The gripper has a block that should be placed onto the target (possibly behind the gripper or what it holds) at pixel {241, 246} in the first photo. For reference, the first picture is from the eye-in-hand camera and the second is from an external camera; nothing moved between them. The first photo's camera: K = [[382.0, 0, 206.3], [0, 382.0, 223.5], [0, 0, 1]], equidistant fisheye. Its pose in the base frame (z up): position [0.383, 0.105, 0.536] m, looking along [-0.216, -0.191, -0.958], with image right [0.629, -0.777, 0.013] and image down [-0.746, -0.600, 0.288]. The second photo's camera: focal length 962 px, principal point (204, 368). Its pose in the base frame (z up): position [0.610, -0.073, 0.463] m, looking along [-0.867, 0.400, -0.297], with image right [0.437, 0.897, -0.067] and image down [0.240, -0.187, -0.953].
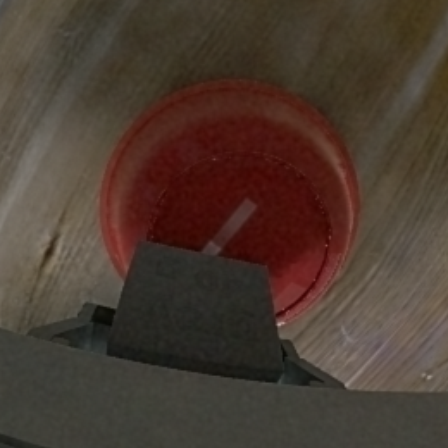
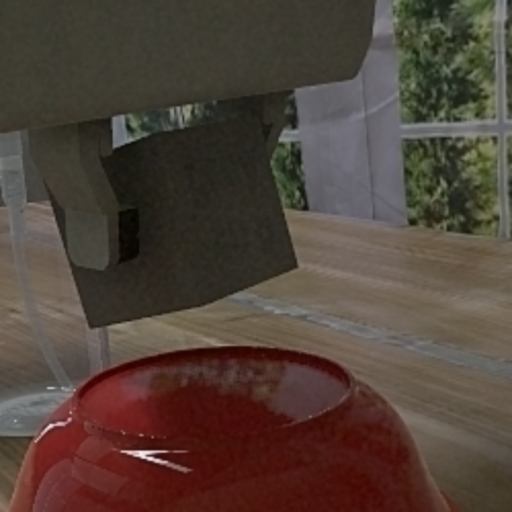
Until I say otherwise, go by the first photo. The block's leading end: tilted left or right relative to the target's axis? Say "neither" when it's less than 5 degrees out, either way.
neither
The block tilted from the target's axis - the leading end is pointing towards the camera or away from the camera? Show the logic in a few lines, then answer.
If it were straight, the block would be seen about 28° from end-on
It's seen about 43° from end-on
Its tail end leans 43 - 28 = 15° away from the camera, so its leading end points towards the camera
=> Towards
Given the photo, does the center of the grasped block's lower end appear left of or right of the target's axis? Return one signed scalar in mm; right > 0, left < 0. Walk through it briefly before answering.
Leading end at (189, 300), target at (241, 246)
Gap along the axis ≈ 23.0 mm
Pushed straight on, it lands at (191, 278)
Its miss has a component of 53.0 px left
Scale that way ≈ 2.07 px/mm
Offset = 53.0 / 2.07 = 25.6 mm
=> -25.6
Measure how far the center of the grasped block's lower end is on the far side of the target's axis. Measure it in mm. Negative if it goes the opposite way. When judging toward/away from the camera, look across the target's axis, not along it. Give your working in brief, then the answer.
The first photo: leading end at (189, 300), target at (241, 246)
The second photo: leading end at (194, 298), target at (213, 388)
Let g be the gap along the axis, d the offset away from the first photo's camera, and s the offset to the right in the first photo
s ≈ -25.6 mm
In the first photo it looks 16.5 mm out along the axis: 0.36 g + 0.92 d + 0.18 s = 16.5
In the second photo it looks 31.0 mm out along the axis: 0.95 g + 0.11 d - 0.3 s = 31.0
Solving: g = 22.9 mm, d = 14.0 mm
=> 14.0
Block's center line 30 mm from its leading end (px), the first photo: (185, 353)
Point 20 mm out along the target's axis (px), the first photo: (245, 263)
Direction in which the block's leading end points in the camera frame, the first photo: [0.02, -0.52, 0.85]
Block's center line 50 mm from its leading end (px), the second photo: (153, 154)
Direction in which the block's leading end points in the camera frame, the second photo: [0.28, 0.95, 0.15]
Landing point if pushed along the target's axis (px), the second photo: (199, 363)
